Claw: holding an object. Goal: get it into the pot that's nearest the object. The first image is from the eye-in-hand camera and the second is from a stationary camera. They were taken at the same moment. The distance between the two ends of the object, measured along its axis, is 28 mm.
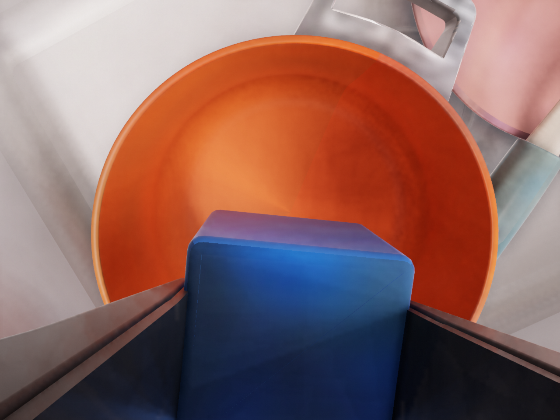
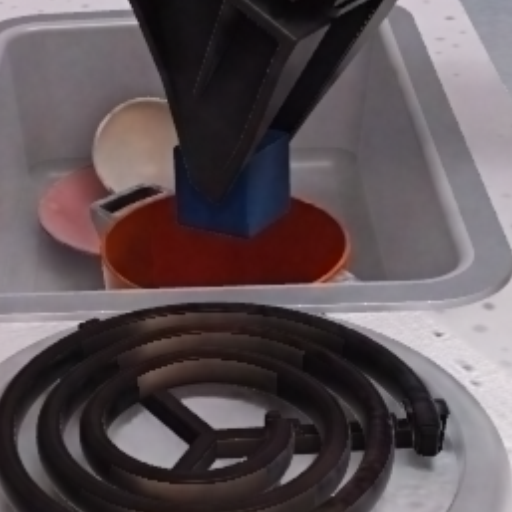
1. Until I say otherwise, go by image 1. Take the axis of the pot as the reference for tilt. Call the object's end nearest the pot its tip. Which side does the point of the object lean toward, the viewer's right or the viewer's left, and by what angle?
The viewer's left, 3°
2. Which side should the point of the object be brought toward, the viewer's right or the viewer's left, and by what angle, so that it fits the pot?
The viewer's right, 3°
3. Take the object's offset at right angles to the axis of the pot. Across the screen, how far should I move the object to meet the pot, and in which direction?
3 mm to the right
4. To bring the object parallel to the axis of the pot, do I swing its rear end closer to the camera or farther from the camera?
Farther
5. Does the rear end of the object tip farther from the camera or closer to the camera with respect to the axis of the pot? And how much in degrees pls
Closer, 2°
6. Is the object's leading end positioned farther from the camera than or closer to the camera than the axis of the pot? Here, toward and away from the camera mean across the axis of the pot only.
Farther
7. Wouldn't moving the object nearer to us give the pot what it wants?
Yes
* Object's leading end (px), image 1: (280, 290)
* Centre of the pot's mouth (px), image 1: (294, 248)
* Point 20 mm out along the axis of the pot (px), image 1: (298, 279)
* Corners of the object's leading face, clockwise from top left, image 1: (210, 207), (365, 223), (346, 369), (197, 357)
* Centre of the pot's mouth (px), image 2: (223, 241)
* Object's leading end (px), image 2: (233, 218)
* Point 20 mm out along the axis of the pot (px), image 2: (222, 188)
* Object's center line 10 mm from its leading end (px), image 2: (232, 191)
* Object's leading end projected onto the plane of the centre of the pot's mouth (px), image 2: (234, 247)
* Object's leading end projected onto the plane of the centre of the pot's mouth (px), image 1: (280, 272)
